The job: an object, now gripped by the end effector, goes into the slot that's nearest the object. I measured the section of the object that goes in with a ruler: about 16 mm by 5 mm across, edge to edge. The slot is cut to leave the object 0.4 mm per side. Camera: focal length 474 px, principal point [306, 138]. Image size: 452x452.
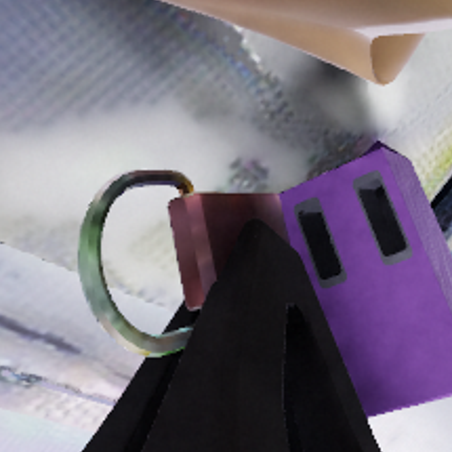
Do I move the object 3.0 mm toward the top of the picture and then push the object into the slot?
No. That move goes the wrong way. Turn the object 7° counterclockwise, as seen from its back end. Move the object 3.0 mm toward the bottom of the picture. Then push it straight in.
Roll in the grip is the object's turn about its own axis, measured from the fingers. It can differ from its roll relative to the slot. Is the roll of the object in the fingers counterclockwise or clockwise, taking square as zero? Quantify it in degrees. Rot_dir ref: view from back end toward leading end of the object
7° clockwise
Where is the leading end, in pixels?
[278, 234]
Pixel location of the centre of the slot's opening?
[319, 242]
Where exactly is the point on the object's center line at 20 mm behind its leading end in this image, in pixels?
[221, 244]
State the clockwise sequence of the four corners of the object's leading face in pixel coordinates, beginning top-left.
[258, 197], [280, 191], [299, 272], [276, 278]
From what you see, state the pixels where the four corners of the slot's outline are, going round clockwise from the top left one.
[296, 212], [317, 203], [343, 273], [320, 281]
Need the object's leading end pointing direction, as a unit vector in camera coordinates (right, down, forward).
[0.39, 0.10, 0.92]
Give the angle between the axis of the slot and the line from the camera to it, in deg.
22
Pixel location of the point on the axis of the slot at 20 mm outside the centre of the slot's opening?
[282, 249]
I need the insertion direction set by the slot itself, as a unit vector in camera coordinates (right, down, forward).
[0.39, 0.13, 0.91]
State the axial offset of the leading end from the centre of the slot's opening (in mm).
21.3
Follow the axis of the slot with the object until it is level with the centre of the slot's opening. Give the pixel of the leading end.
[318, 229]
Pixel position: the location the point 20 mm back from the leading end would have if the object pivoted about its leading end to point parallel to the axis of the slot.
[222, 241]
